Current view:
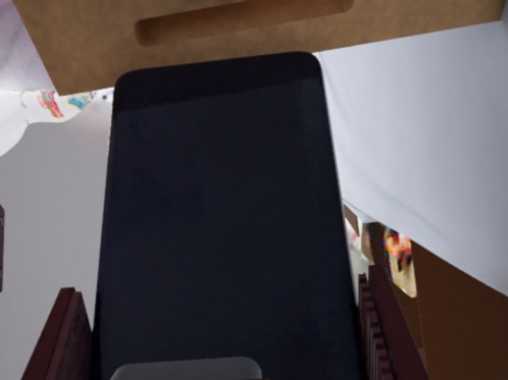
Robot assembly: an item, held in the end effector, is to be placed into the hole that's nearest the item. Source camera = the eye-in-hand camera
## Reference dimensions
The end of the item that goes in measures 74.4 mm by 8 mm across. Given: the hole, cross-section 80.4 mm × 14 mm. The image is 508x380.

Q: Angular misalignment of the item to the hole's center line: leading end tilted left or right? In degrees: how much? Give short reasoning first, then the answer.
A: Leading end at (215, 65)
50 mm back along its center line: (219, 172)
If it were straight, that would be at (233, 180)
The difference has a component of 12.0 px left
At about 3.09 px/mm, that's 12.0 / 3.09 = 3.9 mm
Its rear end leans asin(3.9 / 50) = 4° that way, so its leading end points right
=> 4 deg right
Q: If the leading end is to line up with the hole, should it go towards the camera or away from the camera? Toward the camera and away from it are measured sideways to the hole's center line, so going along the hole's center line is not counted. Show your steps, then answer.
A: Leading end at (215, 65), hole at (243, 16)
Gap along the axis ≈ 15.5 mm
Pushed straight in, it lands at (211, 33)
Its miss has a component of 11.3 px away from the camera
Scale that way ≈ 2.0 px/mm
Offset = 11.3 / 2.0 = 5.6 mm
=> towards
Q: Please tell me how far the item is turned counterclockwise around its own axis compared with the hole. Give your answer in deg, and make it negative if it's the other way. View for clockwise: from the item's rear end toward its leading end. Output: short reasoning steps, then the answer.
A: Across its leading end, its midline runs from (126, 75) to (308, 54)
Matched to the hole, that would run from (125, 75) to (308, 54)
So it's rolled about 0°
=> 0
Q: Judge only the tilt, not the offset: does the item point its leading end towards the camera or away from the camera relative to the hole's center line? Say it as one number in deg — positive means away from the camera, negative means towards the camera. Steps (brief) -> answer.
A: If it were straight, the item would be seen about 48° from end-on
It's seen about 42° from end-on
Its rear end leans 48 - 42 = 6° towards the camera, so its leading end points away from the camera
=> 6
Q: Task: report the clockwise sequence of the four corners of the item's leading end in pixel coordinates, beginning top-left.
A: (123, 68), (308, 46), (308, 61), (128, 82)
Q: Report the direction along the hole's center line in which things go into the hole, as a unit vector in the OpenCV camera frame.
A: [-0.11, -0.88, 0.47]
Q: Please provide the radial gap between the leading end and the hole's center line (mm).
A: 13.9
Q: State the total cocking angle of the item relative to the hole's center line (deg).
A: 8
